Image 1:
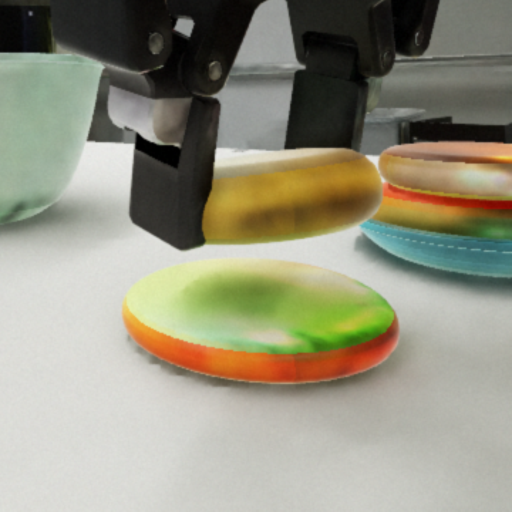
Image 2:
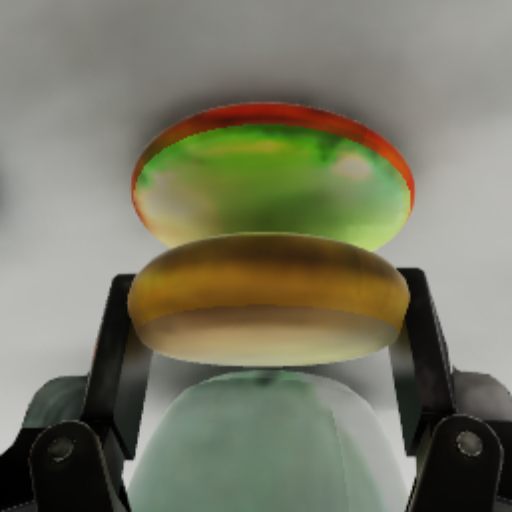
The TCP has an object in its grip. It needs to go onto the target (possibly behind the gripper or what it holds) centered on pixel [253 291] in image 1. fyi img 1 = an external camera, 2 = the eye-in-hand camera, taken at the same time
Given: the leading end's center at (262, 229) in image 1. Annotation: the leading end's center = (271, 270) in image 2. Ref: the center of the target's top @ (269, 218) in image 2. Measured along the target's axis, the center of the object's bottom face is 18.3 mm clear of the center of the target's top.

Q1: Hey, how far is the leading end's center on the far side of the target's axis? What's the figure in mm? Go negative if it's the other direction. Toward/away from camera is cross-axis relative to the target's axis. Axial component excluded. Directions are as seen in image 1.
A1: -4

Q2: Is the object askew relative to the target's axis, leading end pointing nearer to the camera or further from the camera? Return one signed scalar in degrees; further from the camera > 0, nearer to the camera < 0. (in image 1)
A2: -4

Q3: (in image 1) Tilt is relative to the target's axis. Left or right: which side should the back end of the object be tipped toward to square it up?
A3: Right

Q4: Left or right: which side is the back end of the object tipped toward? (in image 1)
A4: Left
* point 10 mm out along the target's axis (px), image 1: (251, 255)
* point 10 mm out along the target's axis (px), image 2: (268, 251)
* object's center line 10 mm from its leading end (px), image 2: (271, 310)
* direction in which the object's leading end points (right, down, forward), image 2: [0.01, -0.93, 0.36]
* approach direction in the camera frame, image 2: [0.03, -0.87, 0.50]
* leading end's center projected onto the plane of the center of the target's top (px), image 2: (273, 208)
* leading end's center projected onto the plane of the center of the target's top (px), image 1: (264, 297)

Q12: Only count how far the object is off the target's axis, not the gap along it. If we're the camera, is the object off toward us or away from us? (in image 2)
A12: toward us

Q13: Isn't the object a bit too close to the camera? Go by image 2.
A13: Yes

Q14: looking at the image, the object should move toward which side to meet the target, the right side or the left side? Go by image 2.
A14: the left side
